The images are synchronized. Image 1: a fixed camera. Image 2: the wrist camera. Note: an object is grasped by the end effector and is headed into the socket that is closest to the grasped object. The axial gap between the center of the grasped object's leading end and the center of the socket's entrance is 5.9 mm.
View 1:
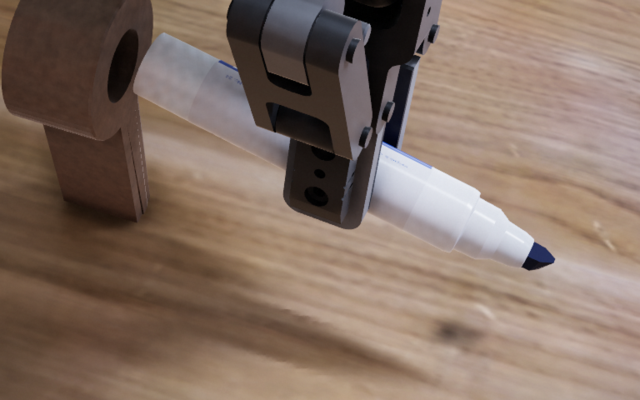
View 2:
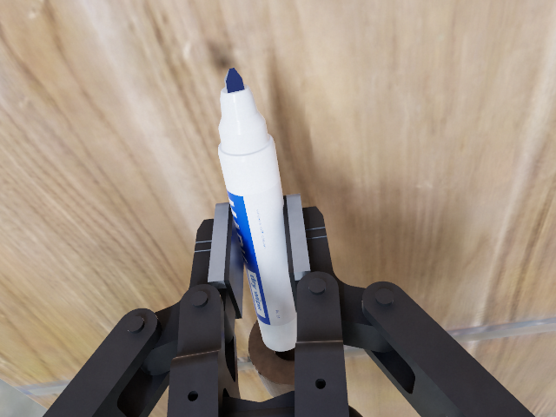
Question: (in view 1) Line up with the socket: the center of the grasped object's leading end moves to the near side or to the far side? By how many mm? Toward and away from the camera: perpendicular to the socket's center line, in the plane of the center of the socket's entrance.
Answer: 2.5 mm to the near side
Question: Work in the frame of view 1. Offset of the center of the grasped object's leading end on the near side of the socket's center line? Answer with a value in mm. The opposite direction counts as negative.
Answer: -2.5
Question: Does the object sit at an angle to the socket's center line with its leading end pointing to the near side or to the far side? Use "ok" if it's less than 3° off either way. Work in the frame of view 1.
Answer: Near side
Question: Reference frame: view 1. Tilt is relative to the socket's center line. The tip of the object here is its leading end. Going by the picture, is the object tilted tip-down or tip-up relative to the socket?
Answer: tip-up
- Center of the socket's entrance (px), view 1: (123, 65)
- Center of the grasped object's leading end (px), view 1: (149, 62)
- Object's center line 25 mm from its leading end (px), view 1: (231, 104)
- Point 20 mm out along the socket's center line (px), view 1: (193, 85)
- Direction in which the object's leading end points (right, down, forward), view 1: [-0.89, -0.45, 0.07]
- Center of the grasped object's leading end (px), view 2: (282, 334)
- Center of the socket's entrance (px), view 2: (293, 338)
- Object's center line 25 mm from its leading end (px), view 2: (275, 294)
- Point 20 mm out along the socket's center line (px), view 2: (285, 316)
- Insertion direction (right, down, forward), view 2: [0.19, 0.68, 0.71]
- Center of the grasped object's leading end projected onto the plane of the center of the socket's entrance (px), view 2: (285, 340)
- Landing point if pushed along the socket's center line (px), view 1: (128, 56)
